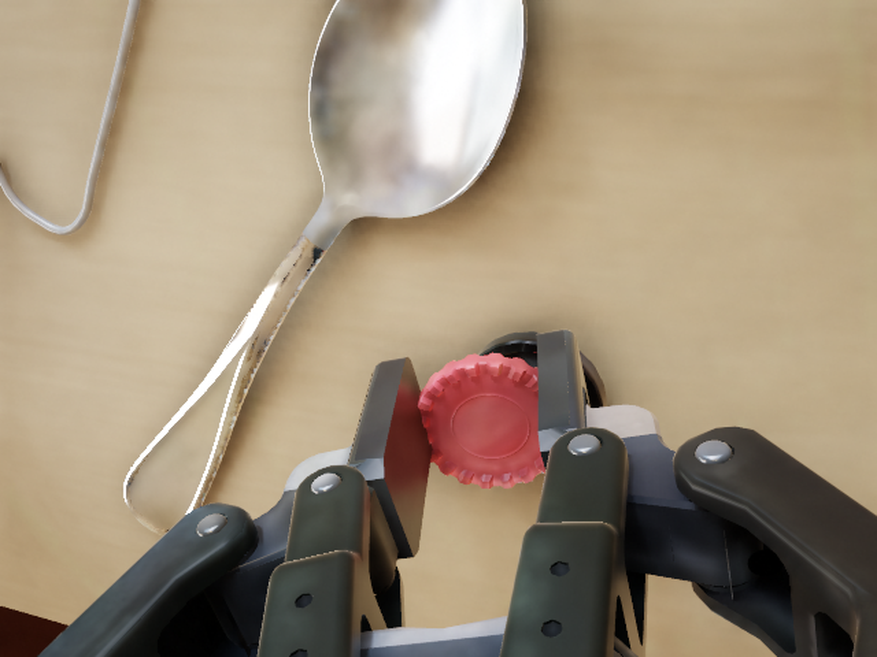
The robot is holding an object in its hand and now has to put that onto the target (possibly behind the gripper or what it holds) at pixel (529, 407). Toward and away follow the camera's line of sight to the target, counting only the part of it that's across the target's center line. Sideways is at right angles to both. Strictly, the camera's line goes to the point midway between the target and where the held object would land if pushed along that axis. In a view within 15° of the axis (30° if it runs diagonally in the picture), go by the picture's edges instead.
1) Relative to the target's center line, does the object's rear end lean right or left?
Right

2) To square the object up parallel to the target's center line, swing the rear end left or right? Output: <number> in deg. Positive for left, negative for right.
13.2

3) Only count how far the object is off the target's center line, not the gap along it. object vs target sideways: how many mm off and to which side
6.5 mm, left

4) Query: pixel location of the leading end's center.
(491, 415)

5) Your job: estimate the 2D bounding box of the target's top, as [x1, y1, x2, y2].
[460, 341, 603, 468]

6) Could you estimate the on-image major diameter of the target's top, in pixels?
147

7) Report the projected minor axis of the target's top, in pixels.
120

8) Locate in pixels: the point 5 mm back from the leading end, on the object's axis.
(490, 429)

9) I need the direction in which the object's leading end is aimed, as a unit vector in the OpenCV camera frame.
[0.11, -0.48, 0.87]

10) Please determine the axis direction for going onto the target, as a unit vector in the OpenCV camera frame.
[0.33, -0.42, 0.84]

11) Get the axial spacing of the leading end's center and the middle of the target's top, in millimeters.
7.5

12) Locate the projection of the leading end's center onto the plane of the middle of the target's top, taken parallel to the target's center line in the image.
(500, 398)
